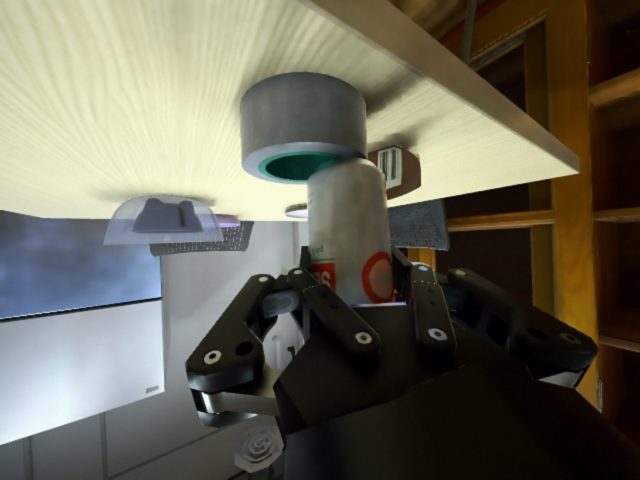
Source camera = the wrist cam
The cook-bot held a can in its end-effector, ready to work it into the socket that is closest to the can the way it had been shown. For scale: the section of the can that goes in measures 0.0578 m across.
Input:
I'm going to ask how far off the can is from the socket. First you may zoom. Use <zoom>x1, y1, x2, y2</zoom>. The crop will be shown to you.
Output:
<zoom>250, 50, 500, 300</zoom>
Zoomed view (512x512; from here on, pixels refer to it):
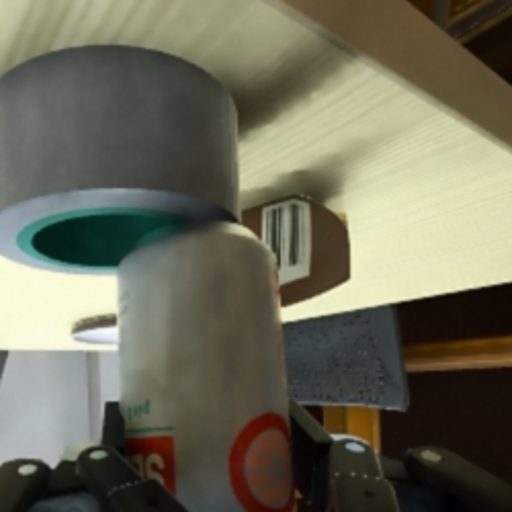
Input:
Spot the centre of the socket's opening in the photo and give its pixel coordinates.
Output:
x=114, y=245
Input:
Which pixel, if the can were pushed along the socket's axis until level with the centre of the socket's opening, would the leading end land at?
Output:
x=193, y=238
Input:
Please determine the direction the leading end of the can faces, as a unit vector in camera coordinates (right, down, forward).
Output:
[-0.03, -0.99, 0.13]
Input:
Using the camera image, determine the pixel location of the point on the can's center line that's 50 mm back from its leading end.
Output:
x=200, y=385
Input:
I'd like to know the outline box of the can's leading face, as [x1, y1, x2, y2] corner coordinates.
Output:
[129, 218, 260, 275]
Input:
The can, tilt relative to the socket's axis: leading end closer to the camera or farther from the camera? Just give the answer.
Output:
farther
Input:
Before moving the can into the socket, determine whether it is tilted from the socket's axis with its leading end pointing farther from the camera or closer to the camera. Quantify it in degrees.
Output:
farther, 8°
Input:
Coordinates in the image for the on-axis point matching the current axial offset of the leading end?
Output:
x=114, y=256
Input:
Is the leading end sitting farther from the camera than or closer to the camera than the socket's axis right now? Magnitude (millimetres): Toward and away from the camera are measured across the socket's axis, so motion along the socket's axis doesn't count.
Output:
Can't tell exactly from this view: somewhere between 10.0 mm closer and 1.0 mm farther. I'd look again from closer, or from another side.
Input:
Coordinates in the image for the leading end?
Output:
x=193, y=250
